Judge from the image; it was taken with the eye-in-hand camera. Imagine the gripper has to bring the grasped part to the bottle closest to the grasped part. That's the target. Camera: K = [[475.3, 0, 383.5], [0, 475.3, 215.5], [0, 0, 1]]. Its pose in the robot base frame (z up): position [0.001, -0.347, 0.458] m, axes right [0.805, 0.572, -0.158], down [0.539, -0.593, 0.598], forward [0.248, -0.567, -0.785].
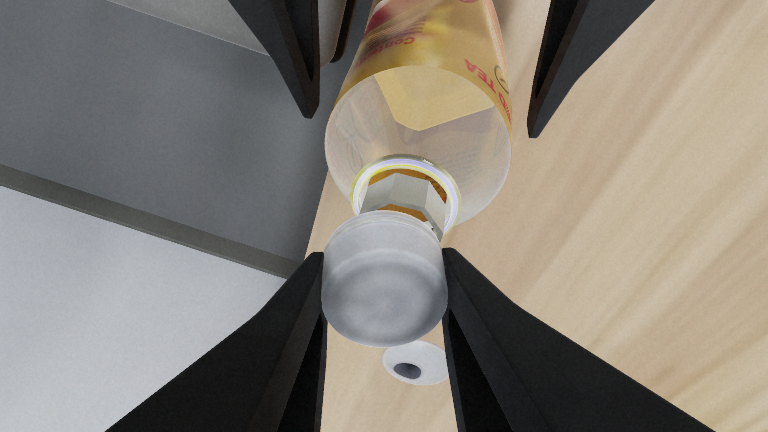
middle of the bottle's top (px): (397,236)
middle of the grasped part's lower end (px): (382,261)
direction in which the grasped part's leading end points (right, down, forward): [-0.03, -0.53, 0.85]
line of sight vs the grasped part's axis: 37°
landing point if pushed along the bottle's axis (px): (388,237)
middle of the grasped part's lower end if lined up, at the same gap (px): (392,260)
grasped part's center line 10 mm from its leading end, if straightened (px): (376,290)
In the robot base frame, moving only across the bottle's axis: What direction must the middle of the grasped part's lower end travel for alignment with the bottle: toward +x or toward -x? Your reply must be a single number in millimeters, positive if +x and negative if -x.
1.6
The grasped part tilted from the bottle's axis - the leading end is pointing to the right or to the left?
left
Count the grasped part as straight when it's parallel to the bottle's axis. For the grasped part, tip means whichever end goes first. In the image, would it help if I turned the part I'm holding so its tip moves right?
Yes
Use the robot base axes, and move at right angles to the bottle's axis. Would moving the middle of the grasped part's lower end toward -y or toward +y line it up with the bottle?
+y
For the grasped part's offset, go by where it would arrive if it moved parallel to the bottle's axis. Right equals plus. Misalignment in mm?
-2.3 mm
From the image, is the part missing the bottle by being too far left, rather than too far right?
Yes
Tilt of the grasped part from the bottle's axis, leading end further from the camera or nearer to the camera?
further
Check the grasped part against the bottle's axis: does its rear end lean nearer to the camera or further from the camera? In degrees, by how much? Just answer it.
7° nearer
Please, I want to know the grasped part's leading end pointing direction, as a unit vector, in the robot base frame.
[-0.10, -0.19, -0.98]
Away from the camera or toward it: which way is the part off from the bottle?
away
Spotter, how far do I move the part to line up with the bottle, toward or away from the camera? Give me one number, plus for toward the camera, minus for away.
+1.1 mm
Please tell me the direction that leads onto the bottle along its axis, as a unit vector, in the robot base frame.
[0.00, 0.00, -1.00]
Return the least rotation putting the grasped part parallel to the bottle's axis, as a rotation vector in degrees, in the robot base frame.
[11, -6, 0]
